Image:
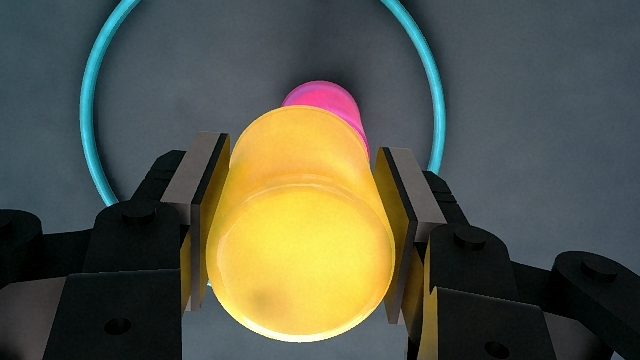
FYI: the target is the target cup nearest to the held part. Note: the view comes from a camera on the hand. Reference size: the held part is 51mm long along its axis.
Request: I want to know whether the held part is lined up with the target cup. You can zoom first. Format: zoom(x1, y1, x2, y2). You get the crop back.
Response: zoom(150, 60, 410, 320)
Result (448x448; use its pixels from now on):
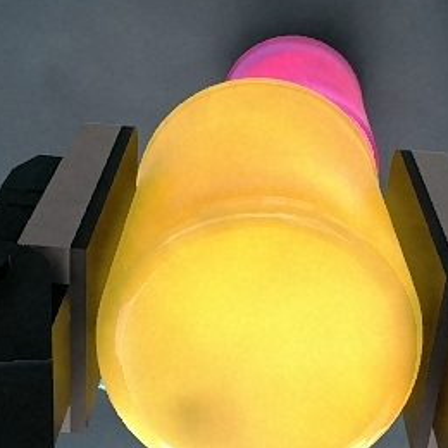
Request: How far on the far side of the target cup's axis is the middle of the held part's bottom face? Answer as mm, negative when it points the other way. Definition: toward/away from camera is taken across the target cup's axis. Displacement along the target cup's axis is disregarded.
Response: -3.9
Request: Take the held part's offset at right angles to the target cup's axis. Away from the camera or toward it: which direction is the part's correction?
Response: Away from the camera.
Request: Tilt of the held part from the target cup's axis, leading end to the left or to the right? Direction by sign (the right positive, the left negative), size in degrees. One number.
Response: 0
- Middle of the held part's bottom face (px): (258, 196)
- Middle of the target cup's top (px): (301, 173)
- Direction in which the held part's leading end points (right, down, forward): [-0.04, -0.33, 0.94]
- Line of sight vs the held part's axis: 19°
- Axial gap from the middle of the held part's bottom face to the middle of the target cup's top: 23.4 mm
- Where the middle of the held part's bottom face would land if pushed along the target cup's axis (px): (258, 155)
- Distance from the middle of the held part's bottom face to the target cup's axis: 8.5 mm
